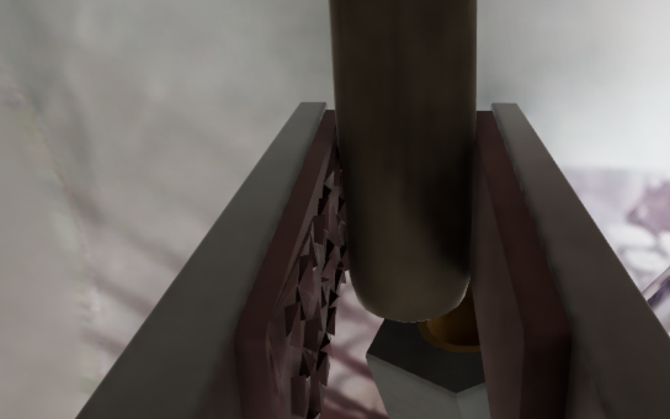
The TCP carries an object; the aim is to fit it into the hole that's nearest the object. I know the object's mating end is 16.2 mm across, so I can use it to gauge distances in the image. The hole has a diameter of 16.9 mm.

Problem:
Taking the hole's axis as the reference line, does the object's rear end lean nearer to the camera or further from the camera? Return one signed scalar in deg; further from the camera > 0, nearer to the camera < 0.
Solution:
-5
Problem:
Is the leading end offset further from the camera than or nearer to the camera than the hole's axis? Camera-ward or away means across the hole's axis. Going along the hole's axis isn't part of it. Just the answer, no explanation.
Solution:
nearer
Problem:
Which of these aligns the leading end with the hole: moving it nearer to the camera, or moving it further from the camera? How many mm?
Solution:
0.8 mm further
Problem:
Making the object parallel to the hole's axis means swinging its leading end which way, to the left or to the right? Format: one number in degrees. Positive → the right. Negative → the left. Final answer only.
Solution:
14
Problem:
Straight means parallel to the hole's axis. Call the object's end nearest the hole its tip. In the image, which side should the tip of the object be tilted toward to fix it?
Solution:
Right
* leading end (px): (411, 295)
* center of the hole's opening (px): (485, 307)
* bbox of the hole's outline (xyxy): [426, 274, 546, 345]
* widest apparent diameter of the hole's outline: 123 px
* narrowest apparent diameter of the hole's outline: 67 px
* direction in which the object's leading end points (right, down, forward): [0.00, 0.86, 0.50]
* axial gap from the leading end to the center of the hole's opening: 5.8 mm
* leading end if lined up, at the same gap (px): (476, 272)
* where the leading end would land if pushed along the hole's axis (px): (422, 330)
